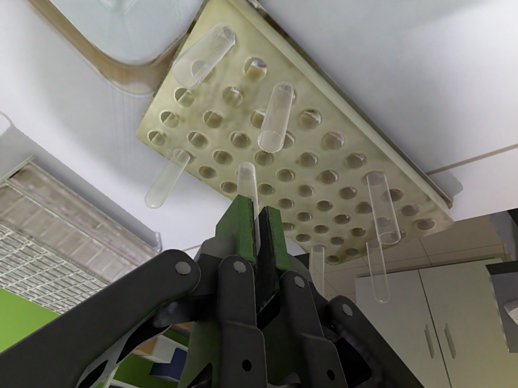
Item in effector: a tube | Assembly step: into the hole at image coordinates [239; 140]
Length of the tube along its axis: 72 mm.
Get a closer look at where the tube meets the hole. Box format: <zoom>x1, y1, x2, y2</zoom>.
<zoom>200, 110, 310, 220</zoom>
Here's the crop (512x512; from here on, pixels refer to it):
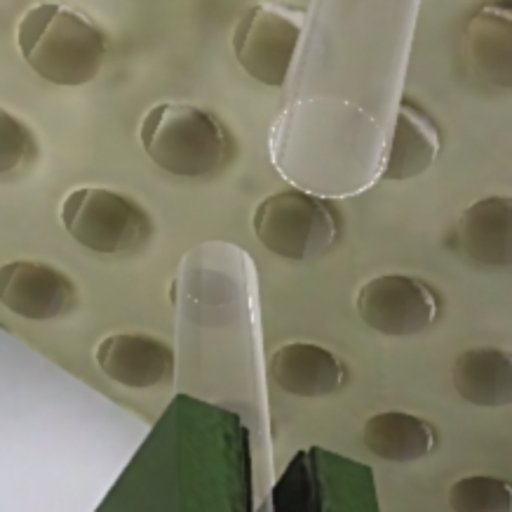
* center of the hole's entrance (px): (182, 140)
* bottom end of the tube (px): (216, 274)
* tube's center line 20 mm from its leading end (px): (218, 357)
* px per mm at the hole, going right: 7.0
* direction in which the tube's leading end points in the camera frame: [-0.06, -0.60, 0.80]
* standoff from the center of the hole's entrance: 15.8 mm
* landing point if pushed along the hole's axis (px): (238, 208)
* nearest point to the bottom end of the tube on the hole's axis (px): (155, 204)
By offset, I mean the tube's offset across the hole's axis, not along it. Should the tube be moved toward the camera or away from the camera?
toward the camera
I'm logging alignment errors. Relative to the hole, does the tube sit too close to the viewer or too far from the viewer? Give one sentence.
It sits too far from the viewer.
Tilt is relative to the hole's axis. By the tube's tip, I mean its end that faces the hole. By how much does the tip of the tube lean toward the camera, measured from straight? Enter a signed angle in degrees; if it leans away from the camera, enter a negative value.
-12°
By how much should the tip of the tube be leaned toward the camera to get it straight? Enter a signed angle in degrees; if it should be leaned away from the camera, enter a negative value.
12°
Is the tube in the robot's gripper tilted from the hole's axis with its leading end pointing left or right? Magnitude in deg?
10 degrees left
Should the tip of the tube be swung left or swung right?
It should be swung right.
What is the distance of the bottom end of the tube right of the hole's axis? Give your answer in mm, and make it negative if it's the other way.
11.1
